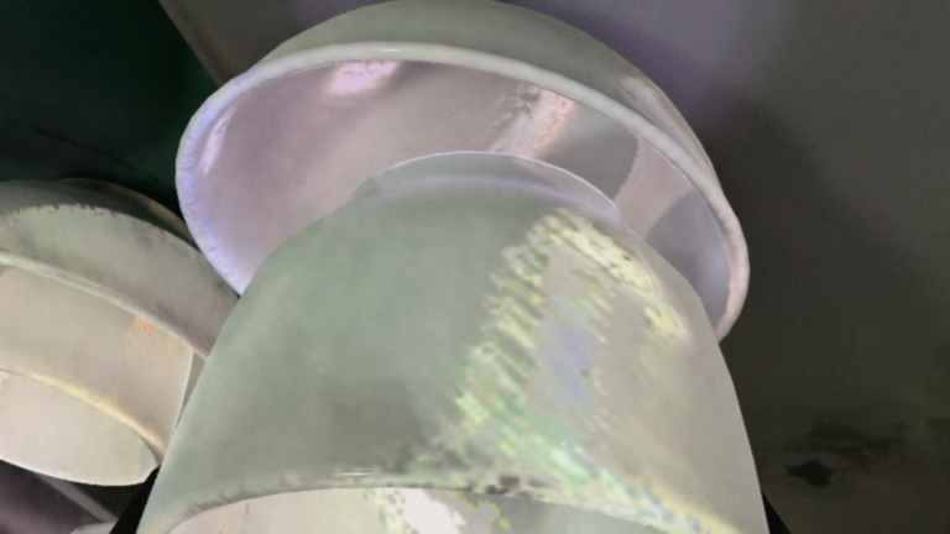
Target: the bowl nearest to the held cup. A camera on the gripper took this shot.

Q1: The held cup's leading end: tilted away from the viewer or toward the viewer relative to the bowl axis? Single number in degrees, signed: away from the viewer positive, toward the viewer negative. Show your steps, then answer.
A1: Leading end at (483, 248)
30 mm back along its center line: (467, 445)
If it were straight, that would be at (437, 442)
The difference has a component of 2.2 px toward the viewer
At about 3.4 px/mm, that's 2.2 / 3.4 = 0.6 mm
Its rear end leans asin(0.6 / 30) = 1° that way, so its leading end points away from the viewer
So: 1

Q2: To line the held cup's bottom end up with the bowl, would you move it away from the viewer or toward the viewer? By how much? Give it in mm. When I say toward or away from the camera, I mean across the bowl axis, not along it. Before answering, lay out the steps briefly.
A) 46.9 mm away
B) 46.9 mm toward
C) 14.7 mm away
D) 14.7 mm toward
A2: Leading end at (483, 248), bowl at (453, 264)
Gap along the axis ≈ 6.1 mm
Pushed straight in, it lands at (492, 214)
Its miss has a component of 57.2 px toward the viewer
Scale that way ≈ 3.9 px/mm
Offset = 57.2 / 3.9 = 14.7 mm
So: C

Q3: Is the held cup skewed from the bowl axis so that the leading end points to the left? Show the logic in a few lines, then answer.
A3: Leading end at (483, 248)
30 mm back along its center line: (467, 445)
If it were straight, that would be at (437, 442)
The difference has a component of 29.8 px to the right
At about 8.11 px/mm, that's 29.8 / 8.11 = 3.7 mm
Its rear end leans asin(3.7 / 30) = 7° that way, so its leading end points to the left
So: Yes

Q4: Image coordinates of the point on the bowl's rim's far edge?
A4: (424, 385)

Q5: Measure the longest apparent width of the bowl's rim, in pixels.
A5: 552

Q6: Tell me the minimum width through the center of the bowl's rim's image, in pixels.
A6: 314

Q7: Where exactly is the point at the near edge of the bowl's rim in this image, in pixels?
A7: (496, 76)

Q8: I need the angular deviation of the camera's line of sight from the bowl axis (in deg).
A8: 56

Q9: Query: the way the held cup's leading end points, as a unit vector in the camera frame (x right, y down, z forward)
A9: [0.07, -0.82, 0.57]

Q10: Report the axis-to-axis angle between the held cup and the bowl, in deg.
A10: 7
